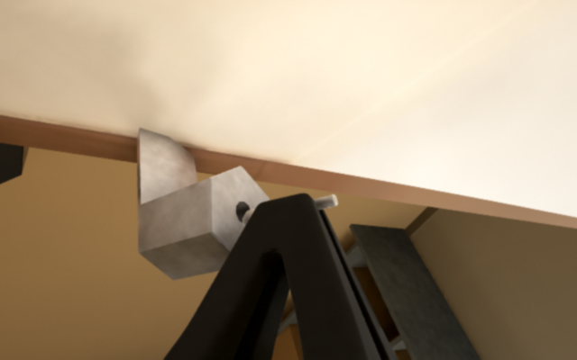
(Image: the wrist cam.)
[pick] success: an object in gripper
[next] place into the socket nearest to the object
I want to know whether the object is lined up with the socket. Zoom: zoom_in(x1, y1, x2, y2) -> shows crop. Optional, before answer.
zoom_in(160, 150, 360, 350)
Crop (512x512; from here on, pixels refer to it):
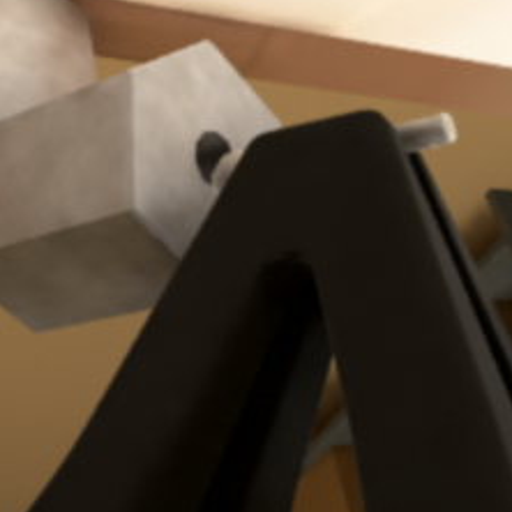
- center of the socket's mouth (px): [215, 160]
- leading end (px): [221, 183]
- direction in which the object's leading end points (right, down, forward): [-0.86, 0.24, 0.44]
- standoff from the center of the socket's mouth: 0.32 cm
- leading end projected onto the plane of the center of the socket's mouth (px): [198, 190]
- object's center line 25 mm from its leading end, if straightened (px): [430, 123]
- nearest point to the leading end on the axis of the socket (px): [238, 153]
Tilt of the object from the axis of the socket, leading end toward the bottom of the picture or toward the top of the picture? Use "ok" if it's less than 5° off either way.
ok
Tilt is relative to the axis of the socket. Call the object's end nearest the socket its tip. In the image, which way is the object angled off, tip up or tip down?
Tip up
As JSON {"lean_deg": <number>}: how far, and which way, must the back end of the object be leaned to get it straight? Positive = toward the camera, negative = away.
{"lean_deg": 4}
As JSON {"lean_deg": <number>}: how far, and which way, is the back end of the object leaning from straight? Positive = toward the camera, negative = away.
{"lean_deg": -4}
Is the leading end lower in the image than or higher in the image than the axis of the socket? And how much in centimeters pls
lower, 0.26 cm
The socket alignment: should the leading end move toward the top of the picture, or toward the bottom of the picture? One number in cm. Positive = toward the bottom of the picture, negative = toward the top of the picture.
-0.26
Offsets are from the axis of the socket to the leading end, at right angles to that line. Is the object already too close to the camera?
Yes
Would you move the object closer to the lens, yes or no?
No
